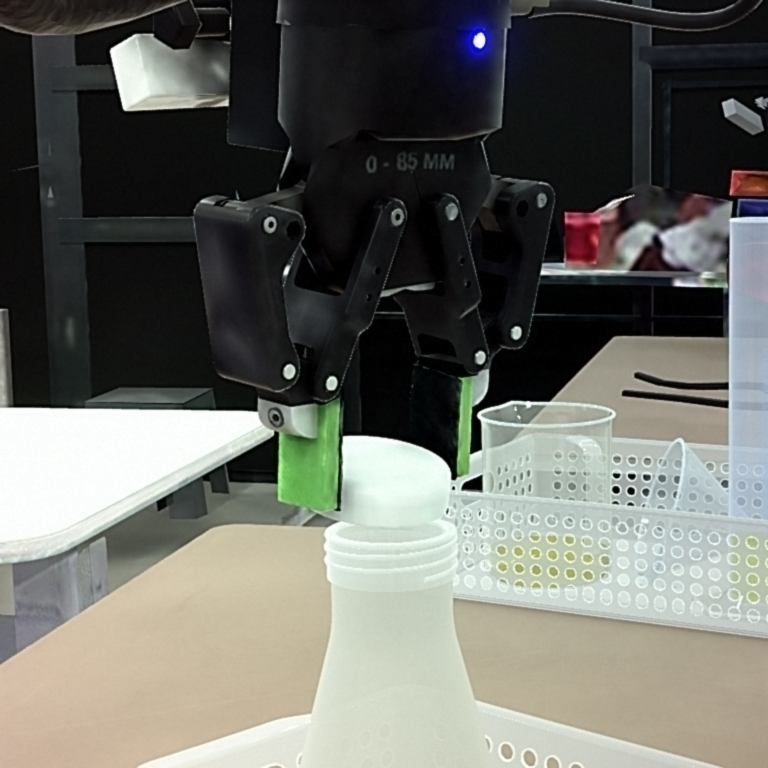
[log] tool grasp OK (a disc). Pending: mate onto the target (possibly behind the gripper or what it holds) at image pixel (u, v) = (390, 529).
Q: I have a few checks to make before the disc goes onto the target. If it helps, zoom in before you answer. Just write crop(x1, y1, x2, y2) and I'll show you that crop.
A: crop(250, 390, 550, 690)
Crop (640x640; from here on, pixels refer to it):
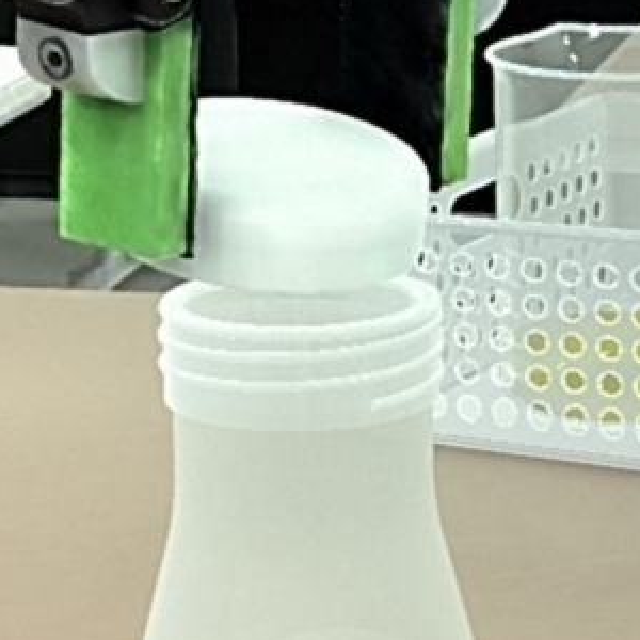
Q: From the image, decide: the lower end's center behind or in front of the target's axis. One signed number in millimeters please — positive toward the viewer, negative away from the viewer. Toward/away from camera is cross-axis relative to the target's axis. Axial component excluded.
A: -10.8
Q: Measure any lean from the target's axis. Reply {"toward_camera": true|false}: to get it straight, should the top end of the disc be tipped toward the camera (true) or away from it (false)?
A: {"toward_camera": false}
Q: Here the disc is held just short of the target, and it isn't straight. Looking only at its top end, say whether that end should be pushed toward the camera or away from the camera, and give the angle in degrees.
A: Away from the camera, 9°
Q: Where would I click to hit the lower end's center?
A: (259, 233)
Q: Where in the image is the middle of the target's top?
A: (300, 296)
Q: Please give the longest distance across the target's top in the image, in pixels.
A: 283 px
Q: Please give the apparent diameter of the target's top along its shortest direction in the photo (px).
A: 66 px
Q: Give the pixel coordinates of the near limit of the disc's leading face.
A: (257, 294)
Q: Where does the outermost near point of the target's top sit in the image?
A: (302, 331)
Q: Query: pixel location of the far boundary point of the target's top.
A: (299, 264)
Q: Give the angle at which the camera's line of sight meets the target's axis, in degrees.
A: 77 degrees
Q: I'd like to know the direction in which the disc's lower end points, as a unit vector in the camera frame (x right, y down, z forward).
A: [-0.11, 0.95, 0.30]
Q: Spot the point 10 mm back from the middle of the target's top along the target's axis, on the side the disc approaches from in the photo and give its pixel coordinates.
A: (299, 235)
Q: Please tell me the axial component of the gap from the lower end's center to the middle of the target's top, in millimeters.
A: 8.2 mm
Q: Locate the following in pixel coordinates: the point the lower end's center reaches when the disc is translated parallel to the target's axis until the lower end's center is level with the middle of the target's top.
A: (261, 282)
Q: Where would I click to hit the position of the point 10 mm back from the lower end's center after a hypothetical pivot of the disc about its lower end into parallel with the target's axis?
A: (258, 172)
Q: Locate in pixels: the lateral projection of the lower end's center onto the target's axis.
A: (299, 246)
